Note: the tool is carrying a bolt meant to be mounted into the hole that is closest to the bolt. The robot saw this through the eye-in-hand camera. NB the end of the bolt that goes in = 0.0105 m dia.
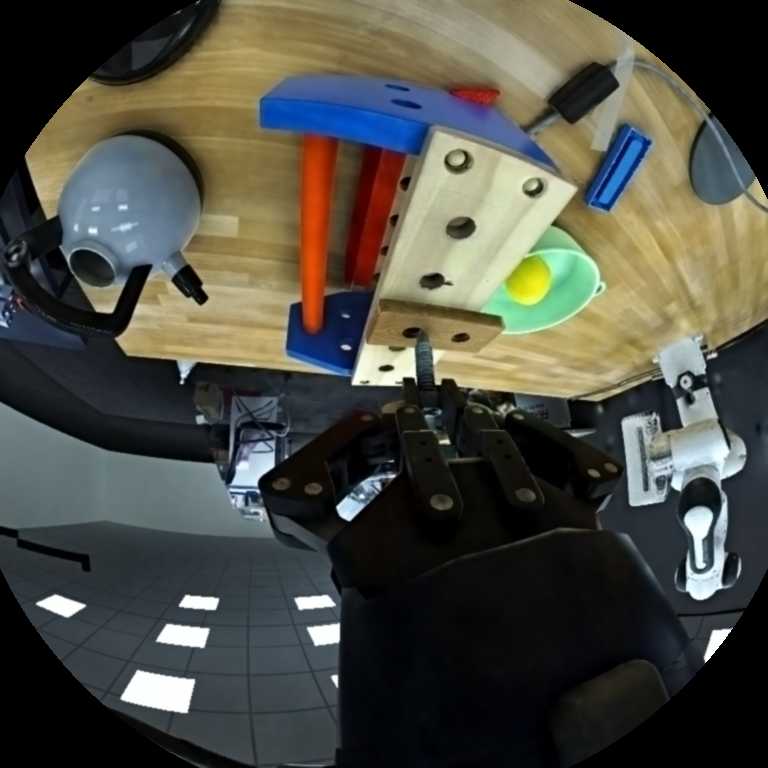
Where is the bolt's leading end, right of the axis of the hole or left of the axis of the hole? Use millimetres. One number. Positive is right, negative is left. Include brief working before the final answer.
Leading end at [422, 336], hole at [412, 333]
Gap along the axis ≈ 2.2 mm
Pushed straight in, it lands at [422, 333]
Its miss has a component of 9.5 px right
Scale that way ≈ 1.53 px/mm
Offset = 9.5 / 1.53 = 6.2 mm
Final answer: +6.2
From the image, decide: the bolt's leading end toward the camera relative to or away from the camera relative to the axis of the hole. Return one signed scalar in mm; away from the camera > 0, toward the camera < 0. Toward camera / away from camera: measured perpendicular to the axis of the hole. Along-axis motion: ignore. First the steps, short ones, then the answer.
Leading end at [422, 336], hole at [412, 333]
Gap along the axis ≈ 2.2 mm
Pushed straight in, it lands at [422, 333]
Its miss has a component of 1.8 px away from the camera
Scale that way ≈ 0.76 px/mm
Offset = 1.8 / 0.76 = 2.4 mm
Final answer: +2.4
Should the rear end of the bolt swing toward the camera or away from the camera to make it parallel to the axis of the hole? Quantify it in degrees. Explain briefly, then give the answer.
If it were straight, the bolt would be seen about 61° from end-on
It's seen about 56° from end-on
Its rear end leans 61 - 56 = 5° toward the camera, so its leading end points away from the camera
Final answer: away, 5 deg
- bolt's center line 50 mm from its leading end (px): [427, 409]
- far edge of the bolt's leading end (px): [422, 340]
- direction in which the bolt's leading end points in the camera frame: [0.01, -0.91, 0.42]
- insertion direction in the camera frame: [-0.07, -0.93, 0.35]
